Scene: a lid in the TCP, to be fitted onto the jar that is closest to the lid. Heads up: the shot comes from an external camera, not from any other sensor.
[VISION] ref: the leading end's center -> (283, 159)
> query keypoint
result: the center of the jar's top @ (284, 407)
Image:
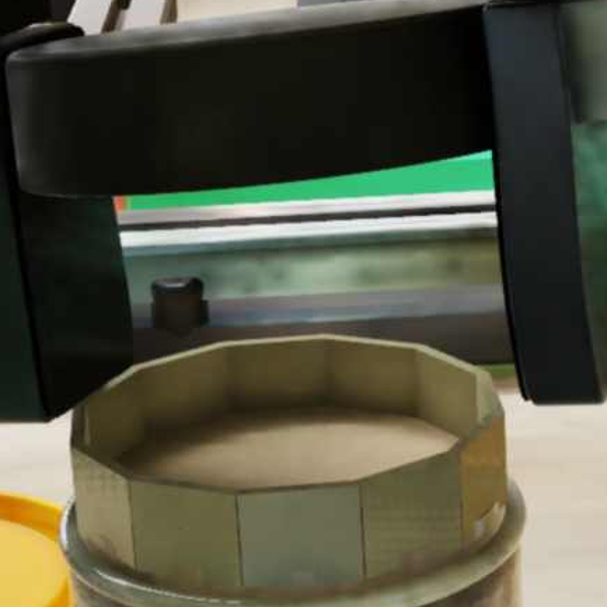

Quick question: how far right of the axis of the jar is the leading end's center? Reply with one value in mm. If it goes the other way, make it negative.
+1
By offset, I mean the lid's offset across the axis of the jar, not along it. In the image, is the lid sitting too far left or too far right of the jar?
Right
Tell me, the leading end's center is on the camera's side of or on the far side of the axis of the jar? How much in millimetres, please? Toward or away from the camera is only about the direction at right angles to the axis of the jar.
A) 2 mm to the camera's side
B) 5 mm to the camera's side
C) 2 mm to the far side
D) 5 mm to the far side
B
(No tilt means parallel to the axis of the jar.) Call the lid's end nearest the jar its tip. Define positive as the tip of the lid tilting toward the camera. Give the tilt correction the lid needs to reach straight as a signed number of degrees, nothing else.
-10
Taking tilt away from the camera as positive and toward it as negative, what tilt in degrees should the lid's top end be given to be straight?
-10°
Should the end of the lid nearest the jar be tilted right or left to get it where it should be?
left
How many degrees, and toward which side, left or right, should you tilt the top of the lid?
4 degrees, right
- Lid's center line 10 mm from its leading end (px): (269, 55)
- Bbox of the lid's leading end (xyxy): [20, 120, 545, 203]
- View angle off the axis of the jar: 69°
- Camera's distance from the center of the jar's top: 24.6 cm
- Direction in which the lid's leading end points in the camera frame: [0.12, 0.98, 0.14]
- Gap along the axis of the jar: 27 mm
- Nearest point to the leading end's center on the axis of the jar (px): (268, 146)
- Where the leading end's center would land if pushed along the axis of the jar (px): (299, 424)
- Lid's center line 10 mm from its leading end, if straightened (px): (276, 56)
